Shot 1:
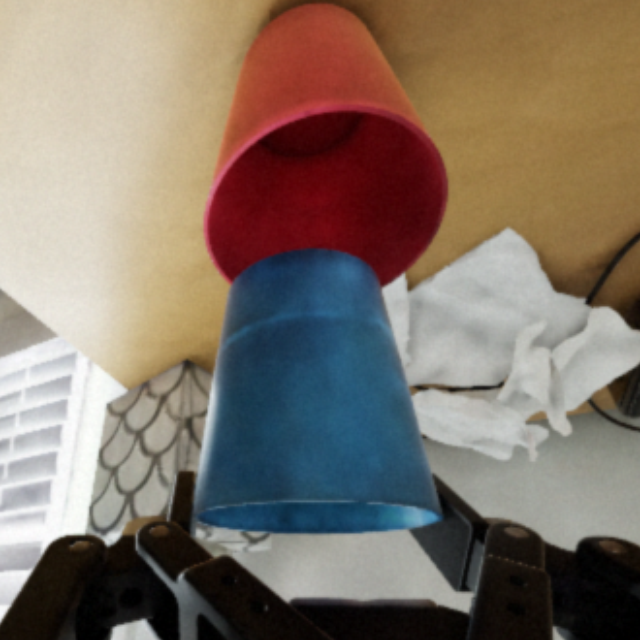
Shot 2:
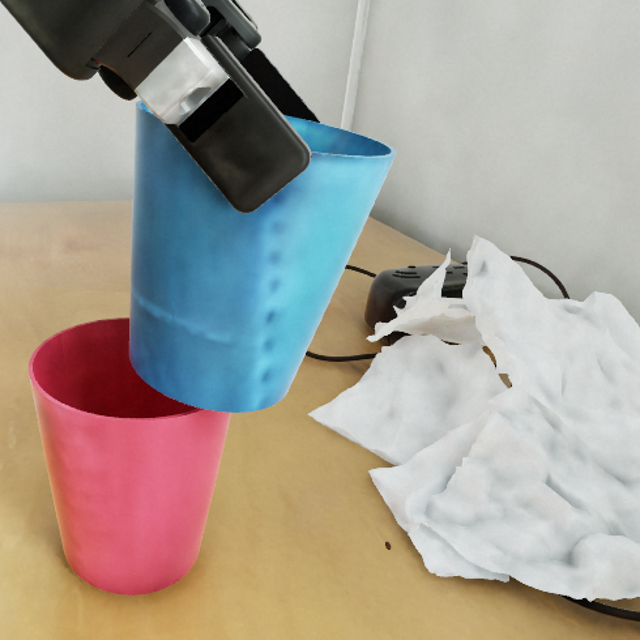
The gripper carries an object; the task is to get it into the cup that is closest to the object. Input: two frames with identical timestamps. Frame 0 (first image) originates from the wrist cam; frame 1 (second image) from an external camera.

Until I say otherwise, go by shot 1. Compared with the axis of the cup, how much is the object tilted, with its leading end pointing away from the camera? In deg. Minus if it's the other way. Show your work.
If it were straight, the object would be seen about 48° from end-on
It's seen about 56° from end-on
Its back end leans 56 - 48 = 8° away from the camera, so its leading end points toward the camera
So: -8
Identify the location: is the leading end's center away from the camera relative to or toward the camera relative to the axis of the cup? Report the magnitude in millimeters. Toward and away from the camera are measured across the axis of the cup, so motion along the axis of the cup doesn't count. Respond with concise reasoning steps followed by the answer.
Shot 1: leading end at x=301, y=299, cup at x=319, y=230
Shot 2: leading end at x=208, y=365, cup at x=134, y=360
Let g be the gap along the axis, d the offset away from shot 1's camera, and s the offset to the right in shot 1
s ≈ -8.2 mm
In shot 1 it looks 22.6 mm out along the axis: 0.65 g + 0.76 d + 0.03 s = 22.6
In shot 2 it looks -1.1 mm out along the axis: 0.88 g - 0.03 d + 0.48 s = -1.1
Solving: g = 4.1 mm, d = 26.5 mm
So: Away, 26.5 mm
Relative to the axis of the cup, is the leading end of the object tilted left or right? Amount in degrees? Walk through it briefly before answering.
Leading end at x=301, y=299
50 mm back along its center line: x=306, y=422
If it were straight, that would be at x=308, y=414
The difference has a component of 3.5 px left
At about 3.02 px/mm, that's 3.5 / 3.02 = 1.2 mm
Its back end leans asin(1.2 / 50) = 1° that way, so its leading end points right
So: Right, 1°
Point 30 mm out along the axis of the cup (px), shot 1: x=326, y=300
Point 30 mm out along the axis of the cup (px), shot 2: x=136, y=284
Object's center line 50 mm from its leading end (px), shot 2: x=239, y=230
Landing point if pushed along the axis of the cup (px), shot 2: x=207, y=375
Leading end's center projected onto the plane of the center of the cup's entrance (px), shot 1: x=300, y=290
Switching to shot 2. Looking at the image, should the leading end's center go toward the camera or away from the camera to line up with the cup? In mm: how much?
Away, 8.3 mm
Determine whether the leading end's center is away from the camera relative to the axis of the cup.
No
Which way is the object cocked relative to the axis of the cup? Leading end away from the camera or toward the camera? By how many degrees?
Away, 1°
